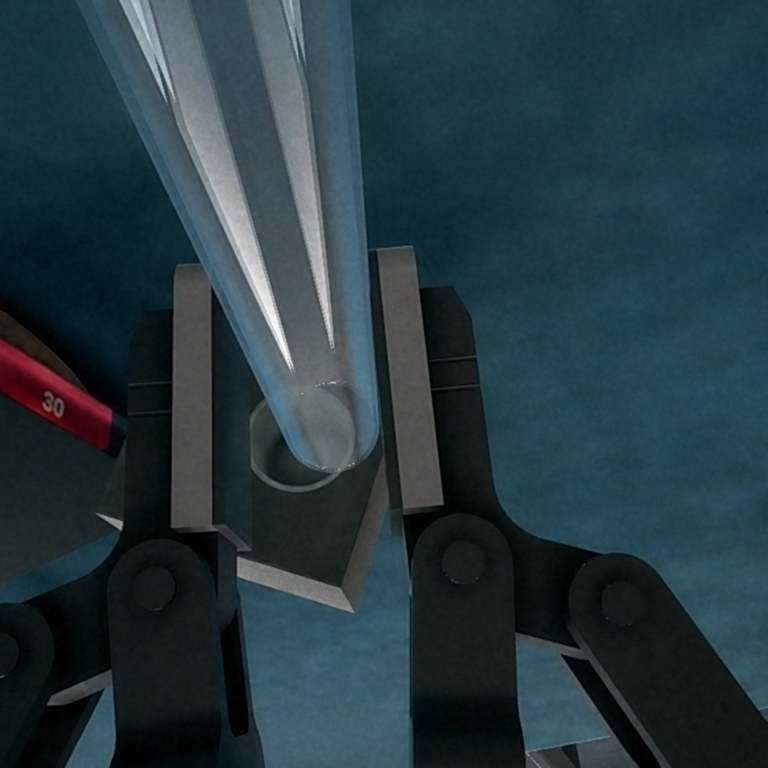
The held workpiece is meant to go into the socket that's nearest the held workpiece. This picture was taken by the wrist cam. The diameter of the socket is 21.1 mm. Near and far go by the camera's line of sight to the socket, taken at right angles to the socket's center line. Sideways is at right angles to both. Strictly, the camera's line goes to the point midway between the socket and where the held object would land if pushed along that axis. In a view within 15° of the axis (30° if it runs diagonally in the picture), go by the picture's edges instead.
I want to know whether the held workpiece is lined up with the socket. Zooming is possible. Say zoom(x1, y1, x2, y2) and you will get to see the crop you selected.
zoom(110, 210, 430, 530)
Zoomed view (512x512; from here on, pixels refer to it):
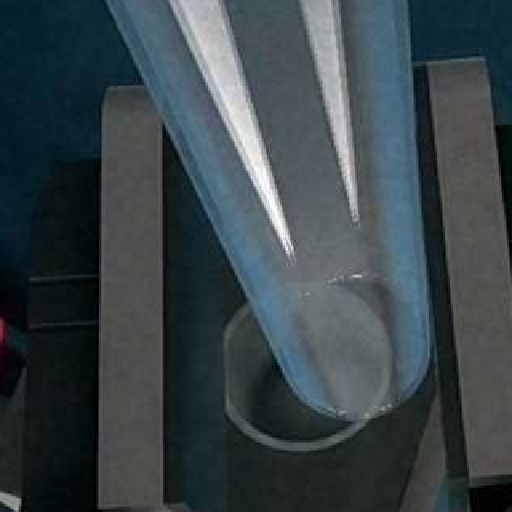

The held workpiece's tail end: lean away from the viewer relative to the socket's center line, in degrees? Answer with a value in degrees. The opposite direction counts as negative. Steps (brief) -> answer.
If it were straight, the held workpiece would be seen about 19° from end-on
It's seen about 15° from end-on
Its tail end leans 19 - 15 = 4° toward the viewer, so its leading end points away from the viewer
Final answer: -4

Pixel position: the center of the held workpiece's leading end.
[355, 346]

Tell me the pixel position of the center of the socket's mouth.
[303, 364]

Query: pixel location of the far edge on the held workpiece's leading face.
[330, 279]

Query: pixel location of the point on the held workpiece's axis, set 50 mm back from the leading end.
[320, 213]

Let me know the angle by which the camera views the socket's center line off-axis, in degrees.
19°

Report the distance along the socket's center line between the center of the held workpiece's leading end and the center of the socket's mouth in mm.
1.7 mm

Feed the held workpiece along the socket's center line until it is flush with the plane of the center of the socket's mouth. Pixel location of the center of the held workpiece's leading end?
[356, 350]
